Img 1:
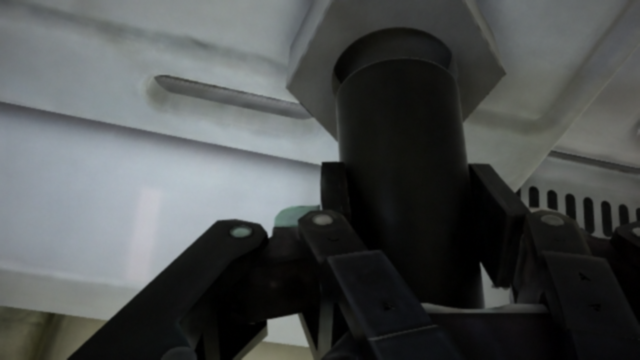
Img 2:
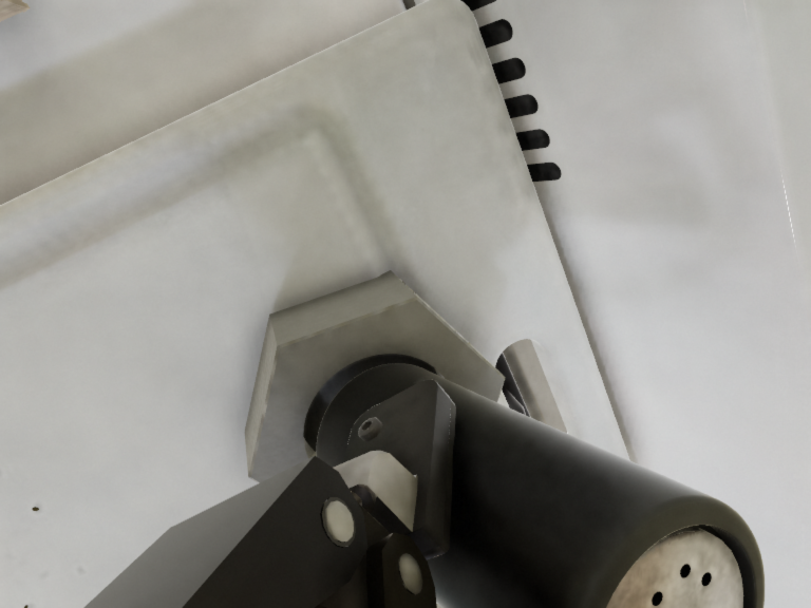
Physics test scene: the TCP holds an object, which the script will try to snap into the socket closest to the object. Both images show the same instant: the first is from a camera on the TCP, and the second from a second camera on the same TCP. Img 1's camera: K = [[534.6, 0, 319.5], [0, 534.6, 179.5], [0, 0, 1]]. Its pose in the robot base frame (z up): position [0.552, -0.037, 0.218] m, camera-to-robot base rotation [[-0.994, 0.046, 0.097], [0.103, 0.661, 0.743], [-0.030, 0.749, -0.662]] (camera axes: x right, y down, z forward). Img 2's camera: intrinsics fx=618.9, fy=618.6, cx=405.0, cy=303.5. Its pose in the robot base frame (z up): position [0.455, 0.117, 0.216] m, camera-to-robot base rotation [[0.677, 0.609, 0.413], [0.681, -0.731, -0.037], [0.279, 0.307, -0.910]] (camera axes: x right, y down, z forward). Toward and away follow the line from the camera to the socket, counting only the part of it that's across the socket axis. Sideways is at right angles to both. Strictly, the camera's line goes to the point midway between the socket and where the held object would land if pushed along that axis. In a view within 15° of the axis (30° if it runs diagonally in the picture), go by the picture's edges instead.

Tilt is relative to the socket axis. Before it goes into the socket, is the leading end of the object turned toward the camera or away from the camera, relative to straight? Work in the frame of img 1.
toward
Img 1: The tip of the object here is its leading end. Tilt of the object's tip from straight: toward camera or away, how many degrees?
Toward, 14°
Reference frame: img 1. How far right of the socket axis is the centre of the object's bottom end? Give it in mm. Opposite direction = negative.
0.3
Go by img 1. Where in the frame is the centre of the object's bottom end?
(396, 94)
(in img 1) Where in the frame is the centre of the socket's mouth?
(393, 82)
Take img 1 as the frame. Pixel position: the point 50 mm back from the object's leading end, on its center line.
(407, 231)
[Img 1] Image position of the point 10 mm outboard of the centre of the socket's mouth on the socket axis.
(395, 100)
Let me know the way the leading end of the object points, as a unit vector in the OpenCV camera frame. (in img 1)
[-0.01, -0.89, 0.46]
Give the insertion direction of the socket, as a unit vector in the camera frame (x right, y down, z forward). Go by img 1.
[0.03, -0.75, 0.66]
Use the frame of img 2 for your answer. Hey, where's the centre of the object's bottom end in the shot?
(387, 437)
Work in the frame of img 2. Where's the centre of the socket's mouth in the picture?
(382, 426)
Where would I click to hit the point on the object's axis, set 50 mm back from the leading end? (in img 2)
(492, 513)
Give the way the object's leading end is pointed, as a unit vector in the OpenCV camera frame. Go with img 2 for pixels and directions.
[-0.43, -0.11, 0.89]
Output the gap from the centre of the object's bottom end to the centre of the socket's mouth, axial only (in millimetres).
6.5 mm
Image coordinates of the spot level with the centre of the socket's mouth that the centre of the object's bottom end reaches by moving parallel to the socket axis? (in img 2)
(382, 425)
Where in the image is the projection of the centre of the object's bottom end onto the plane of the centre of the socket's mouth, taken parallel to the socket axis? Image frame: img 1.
(394, 82)
